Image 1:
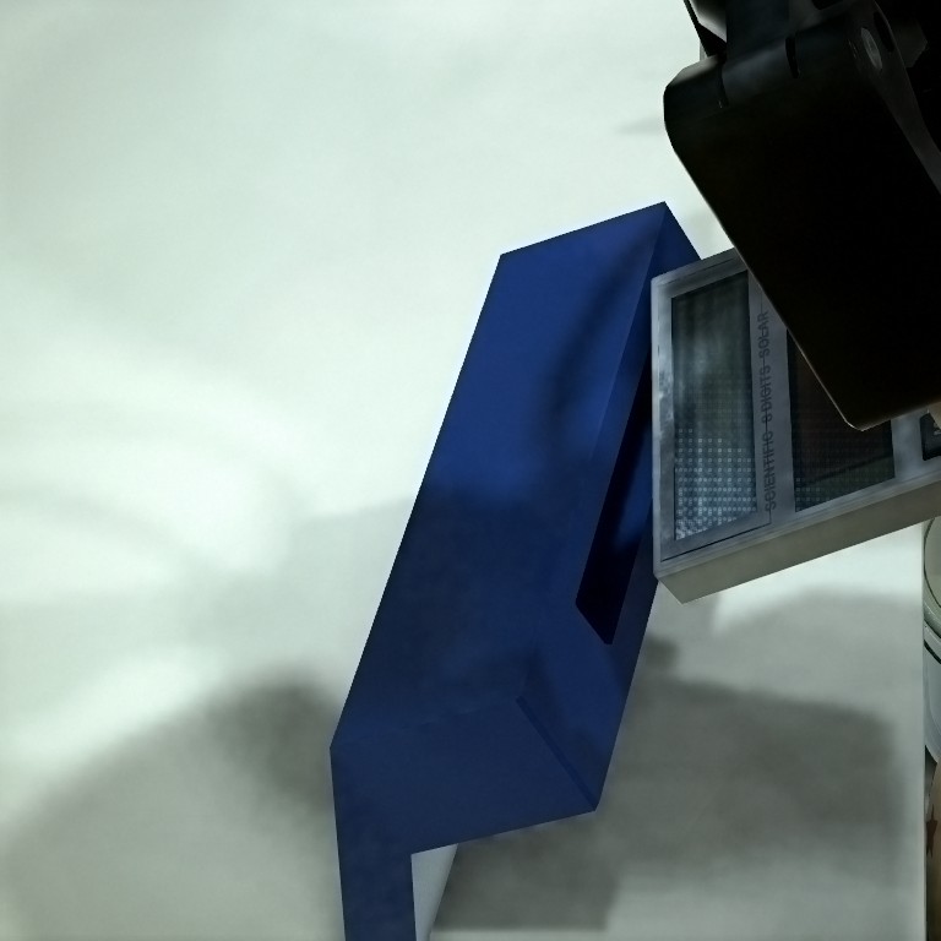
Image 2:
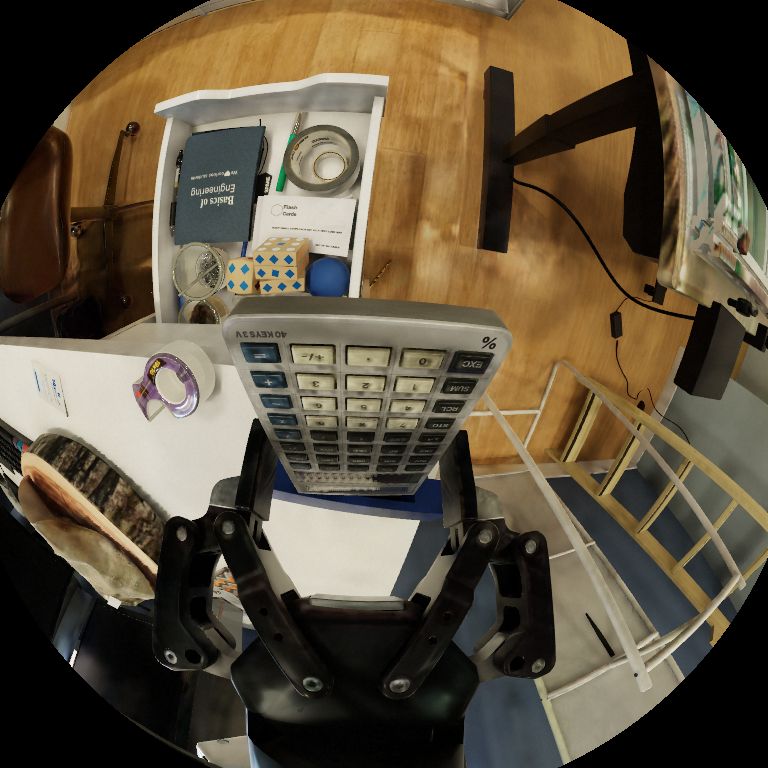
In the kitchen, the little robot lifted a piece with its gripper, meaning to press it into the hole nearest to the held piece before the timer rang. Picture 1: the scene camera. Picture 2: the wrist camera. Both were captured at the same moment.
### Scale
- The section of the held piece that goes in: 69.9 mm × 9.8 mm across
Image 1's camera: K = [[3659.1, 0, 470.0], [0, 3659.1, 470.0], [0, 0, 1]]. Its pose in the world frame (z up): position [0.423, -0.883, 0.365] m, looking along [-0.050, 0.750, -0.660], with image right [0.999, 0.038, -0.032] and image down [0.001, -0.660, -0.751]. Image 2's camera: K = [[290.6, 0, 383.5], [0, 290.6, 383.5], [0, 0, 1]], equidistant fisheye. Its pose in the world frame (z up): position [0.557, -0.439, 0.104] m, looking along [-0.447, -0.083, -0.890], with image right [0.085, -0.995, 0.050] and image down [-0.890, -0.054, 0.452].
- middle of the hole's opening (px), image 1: (635, 475)
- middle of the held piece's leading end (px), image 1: (663, 439)
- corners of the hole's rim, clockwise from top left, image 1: (659, 310), (690, 358), (609, 653), (574, 603)
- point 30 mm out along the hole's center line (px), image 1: (801, 428)
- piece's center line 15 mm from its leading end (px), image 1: (748, 407)
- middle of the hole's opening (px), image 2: (361, 487)
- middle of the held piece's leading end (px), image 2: (356, 488)
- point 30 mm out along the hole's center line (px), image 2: (372, 475)
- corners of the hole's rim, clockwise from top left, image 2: (307, 469), (415, 486), (414, 502), (303, 486)
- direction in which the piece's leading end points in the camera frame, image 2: [-0.11, 0.60, 0.80]
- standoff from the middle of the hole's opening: 5.5 mm
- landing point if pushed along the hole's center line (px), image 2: (354, 490)
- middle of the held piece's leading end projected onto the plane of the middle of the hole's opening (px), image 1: (633, 447)
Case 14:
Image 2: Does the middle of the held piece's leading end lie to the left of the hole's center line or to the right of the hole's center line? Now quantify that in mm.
4.4 mm left
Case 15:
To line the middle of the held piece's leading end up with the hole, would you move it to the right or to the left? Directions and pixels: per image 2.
right
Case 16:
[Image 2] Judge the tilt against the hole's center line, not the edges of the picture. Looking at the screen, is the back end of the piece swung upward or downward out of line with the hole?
upward
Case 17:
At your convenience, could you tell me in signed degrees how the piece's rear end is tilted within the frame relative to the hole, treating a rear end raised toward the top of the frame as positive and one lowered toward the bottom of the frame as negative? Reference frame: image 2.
+3°
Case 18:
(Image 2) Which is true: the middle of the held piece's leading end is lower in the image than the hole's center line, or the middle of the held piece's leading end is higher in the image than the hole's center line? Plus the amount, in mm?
2.0 mm lower
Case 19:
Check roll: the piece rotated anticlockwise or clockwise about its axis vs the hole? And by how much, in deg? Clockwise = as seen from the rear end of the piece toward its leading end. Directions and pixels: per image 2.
6 deg anticlockwise
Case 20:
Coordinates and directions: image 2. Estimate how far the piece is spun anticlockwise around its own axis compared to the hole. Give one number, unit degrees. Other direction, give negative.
+6
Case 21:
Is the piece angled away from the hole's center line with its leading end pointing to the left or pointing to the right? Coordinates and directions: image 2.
right
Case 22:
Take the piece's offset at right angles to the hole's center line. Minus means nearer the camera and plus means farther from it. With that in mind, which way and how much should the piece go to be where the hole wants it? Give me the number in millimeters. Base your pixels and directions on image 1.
-2.2 mm
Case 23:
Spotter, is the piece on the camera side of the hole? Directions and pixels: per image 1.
No
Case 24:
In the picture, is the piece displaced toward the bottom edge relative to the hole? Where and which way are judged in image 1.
No
